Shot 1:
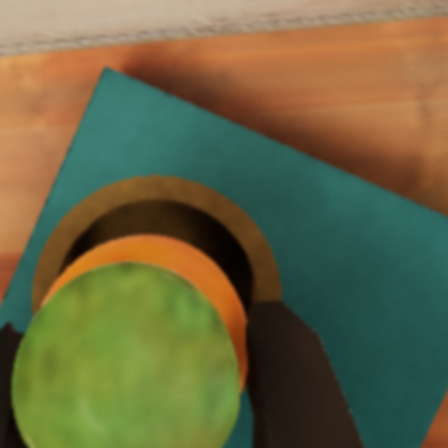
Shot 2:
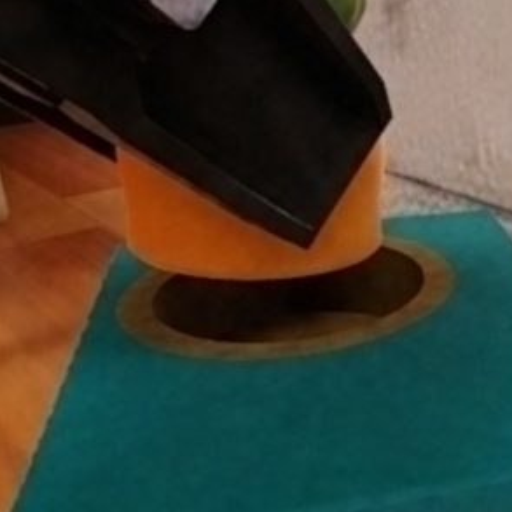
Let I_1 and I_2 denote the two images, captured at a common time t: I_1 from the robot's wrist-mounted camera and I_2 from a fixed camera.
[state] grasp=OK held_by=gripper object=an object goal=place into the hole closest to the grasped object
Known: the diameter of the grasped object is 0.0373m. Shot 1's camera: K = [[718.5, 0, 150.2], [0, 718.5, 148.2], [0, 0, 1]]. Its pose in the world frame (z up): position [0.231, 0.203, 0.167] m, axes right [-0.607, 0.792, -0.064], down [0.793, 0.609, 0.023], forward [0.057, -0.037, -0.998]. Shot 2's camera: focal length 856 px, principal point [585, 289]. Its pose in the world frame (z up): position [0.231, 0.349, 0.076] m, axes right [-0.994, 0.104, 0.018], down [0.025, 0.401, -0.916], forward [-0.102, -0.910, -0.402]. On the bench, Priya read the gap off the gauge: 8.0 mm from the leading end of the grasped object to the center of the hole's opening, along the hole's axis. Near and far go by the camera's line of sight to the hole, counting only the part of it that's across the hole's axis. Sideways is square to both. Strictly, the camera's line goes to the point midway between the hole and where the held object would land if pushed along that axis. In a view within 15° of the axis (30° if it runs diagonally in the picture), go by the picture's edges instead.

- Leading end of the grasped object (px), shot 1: [148, 329]
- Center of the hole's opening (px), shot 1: [155, 299]
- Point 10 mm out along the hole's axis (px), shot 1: [152, 312]
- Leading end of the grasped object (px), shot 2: [260, 241]
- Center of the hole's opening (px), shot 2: [293, 284]
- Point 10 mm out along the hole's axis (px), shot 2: [286, 225]
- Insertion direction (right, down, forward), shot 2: [-0.02, 0.92, 0.40]
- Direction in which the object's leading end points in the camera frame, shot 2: [-0.09, 0.94, 0.34]
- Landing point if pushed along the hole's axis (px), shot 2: [267, 288]
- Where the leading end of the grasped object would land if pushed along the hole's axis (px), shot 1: [150, 318]
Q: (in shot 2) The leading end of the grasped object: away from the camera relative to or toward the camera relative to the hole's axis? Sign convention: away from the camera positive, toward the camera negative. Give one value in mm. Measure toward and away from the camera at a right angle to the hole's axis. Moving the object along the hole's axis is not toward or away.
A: -1
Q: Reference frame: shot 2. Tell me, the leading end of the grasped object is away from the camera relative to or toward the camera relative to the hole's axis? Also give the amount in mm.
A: Toward, 1 mm
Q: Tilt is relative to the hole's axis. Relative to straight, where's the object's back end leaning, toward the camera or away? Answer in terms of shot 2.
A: It's leaning away from the camera.
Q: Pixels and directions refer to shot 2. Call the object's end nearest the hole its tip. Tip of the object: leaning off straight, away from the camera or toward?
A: Toward
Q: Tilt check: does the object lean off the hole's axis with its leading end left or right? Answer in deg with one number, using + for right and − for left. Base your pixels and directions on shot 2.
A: -5.2
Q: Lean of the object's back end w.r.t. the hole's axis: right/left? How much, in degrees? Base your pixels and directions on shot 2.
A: Right, 5.2°
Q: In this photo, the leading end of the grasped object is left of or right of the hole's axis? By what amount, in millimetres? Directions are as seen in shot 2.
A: Left, 4 mm
